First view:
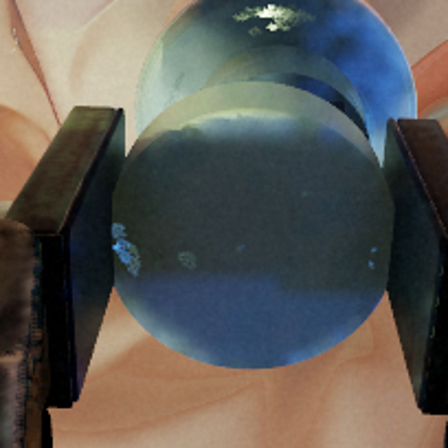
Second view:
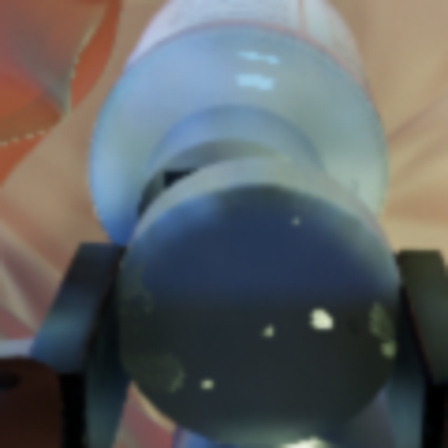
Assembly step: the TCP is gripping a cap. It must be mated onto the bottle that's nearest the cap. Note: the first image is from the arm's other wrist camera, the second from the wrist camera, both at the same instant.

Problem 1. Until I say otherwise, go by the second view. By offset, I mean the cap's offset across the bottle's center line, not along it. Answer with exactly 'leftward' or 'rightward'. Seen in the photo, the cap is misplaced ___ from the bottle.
rightward
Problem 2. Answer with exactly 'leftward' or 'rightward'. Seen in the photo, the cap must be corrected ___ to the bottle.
leftward
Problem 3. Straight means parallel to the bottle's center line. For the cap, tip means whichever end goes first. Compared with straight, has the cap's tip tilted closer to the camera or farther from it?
Farther from the camera.
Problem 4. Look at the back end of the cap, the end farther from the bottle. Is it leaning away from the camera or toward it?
Toward it
